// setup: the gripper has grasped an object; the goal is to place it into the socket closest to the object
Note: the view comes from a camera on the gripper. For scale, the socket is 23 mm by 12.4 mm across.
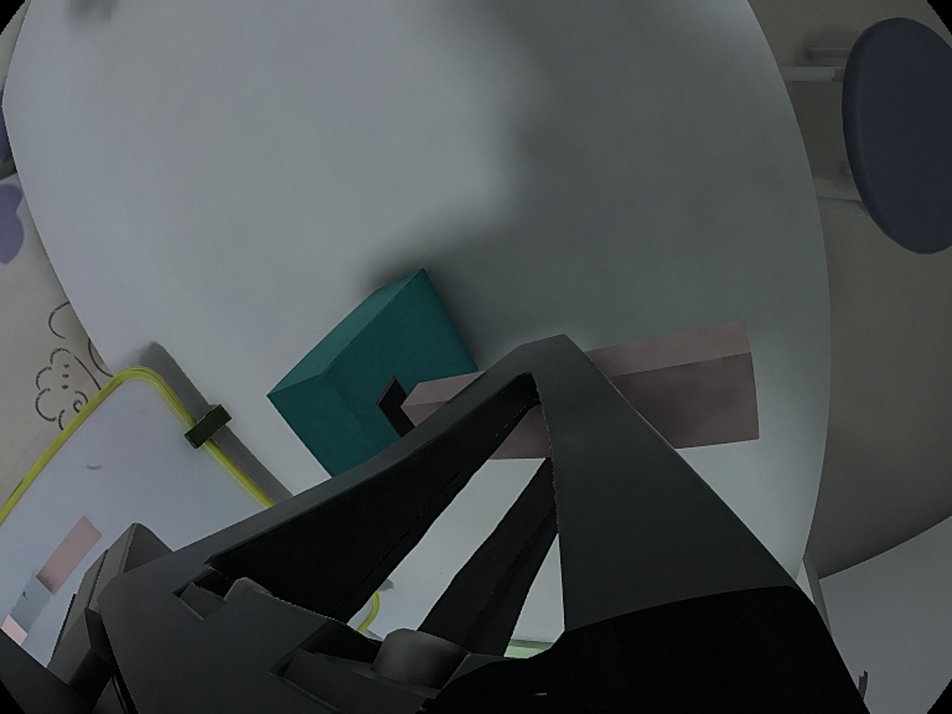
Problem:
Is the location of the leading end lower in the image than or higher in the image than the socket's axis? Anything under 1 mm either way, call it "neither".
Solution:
lower

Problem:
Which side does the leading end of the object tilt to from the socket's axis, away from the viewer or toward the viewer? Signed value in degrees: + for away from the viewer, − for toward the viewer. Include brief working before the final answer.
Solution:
If it were straight, the object would be seen about 57° from end-on
It's seen about 45° from end-on
Its tail end leans 57 - 45 = 12° toward the viewer, so its leading end points away from the viewer
Final answer: 12

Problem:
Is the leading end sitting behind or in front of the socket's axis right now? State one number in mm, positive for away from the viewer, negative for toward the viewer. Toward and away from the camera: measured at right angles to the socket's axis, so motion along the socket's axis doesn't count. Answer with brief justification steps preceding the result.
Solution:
Leading end at [430, 422], socket at [408, 421]
Gap along the axis ≈ 12.1 mm
Pushed straight in, it lands at [394, 430]
Its miss has a component of 15.4 px toward the viewer
Scale that way ≈ 2.1 px/mm
Offset = 15.4 / 2.1 = 7.3 mm
Final answer: -7.3
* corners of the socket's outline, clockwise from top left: [395, 378], [433, 435], [421, 464], [378, 404]
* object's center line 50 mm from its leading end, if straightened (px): [622, 372]
